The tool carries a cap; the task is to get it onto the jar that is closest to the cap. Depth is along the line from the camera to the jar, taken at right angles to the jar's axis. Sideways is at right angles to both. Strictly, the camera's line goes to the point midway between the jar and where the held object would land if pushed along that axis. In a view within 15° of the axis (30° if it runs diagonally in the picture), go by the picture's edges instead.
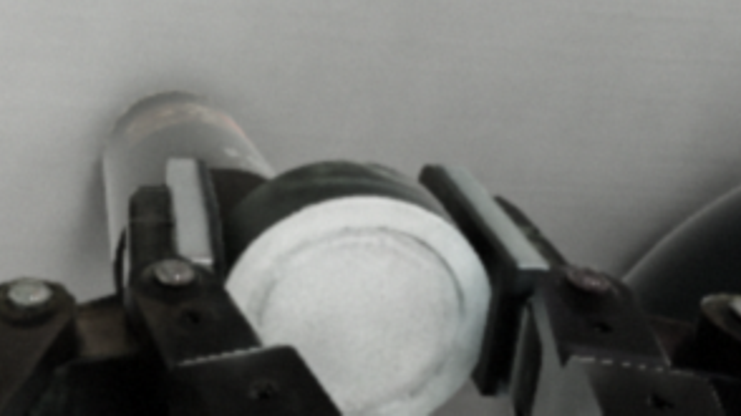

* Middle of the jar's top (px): (218, 270)
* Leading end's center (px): (332, 277)
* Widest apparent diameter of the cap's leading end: 259 px
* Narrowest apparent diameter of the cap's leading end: 221 px
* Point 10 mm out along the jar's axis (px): (226, 289)
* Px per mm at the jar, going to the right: 5.2
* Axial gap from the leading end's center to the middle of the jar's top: 33 mm
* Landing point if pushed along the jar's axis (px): (286, 214)

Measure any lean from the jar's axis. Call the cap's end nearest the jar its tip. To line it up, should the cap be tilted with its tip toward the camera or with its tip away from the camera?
Tilt it 9° with its tip away from the camera.

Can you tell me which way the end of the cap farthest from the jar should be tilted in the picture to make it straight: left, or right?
Right

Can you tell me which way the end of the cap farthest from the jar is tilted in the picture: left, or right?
Left

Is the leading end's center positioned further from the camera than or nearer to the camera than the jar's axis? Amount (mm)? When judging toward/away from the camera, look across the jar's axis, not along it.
3 mm nearer

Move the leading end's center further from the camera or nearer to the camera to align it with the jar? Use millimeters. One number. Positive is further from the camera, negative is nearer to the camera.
+3
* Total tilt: 11°
